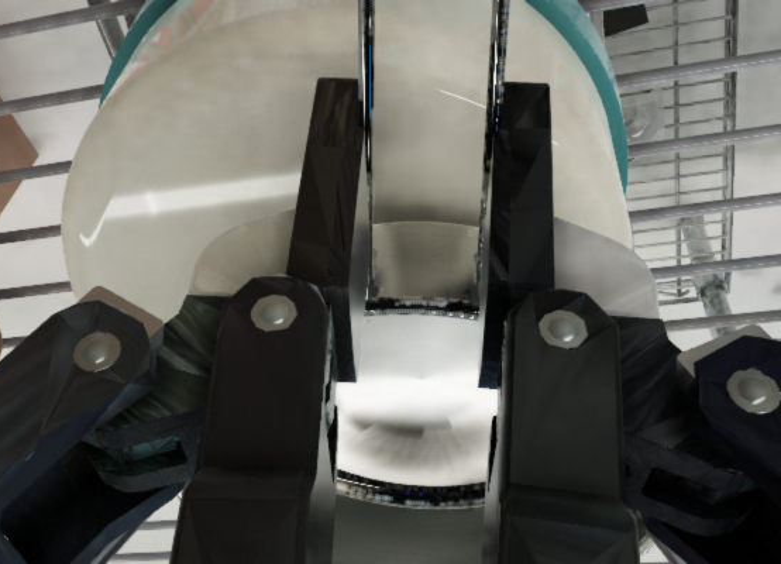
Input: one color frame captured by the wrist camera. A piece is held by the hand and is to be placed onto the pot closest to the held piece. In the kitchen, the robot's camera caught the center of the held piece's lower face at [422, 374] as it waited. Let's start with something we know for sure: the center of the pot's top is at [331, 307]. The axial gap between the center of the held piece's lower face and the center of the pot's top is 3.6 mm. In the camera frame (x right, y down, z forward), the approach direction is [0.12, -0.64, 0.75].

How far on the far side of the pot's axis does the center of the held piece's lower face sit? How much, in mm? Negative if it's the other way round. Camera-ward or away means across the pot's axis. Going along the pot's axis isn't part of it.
13
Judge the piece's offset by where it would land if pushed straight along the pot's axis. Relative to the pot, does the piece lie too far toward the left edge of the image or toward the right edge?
It lies too far toward the right edge.
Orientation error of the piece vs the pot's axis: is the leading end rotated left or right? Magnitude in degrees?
1° left
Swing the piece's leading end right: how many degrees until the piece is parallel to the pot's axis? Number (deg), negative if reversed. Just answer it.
1
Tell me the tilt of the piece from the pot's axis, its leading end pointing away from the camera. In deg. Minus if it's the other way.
-4
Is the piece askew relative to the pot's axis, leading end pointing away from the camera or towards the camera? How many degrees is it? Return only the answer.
4° towards
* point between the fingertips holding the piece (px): [430, 133]
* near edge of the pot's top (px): [349, 65]
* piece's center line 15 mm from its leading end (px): [419, 432]
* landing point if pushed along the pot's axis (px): [423, 362]
